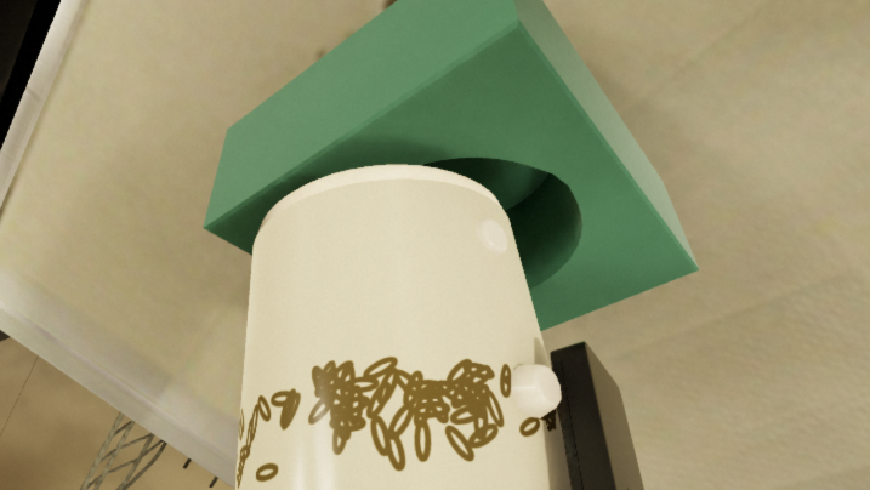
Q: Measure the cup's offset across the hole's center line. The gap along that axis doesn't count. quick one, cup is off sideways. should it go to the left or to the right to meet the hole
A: to the right
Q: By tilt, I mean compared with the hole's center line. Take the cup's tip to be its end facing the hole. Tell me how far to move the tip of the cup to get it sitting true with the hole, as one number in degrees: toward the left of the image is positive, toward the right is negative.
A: -4°
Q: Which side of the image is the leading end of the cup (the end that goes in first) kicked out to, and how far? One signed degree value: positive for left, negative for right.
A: 4°
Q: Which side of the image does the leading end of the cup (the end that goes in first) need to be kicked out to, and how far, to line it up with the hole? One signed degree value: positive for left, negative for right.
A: -4°
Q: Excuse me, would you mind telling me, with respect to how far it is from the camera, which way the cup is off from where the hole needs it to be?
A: Too near the camera
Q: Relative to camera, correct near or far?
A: Far
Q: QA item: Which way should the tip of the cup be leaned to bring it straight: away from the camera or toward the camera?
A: The tip should be leaned 10° away from the camera.
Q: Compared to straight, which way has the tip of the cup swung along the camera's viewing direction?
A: Toward the camera
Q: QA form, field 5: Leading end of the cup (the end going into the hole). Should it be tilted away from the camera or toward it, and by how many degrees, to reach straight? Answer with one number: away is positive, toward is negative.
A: 10°
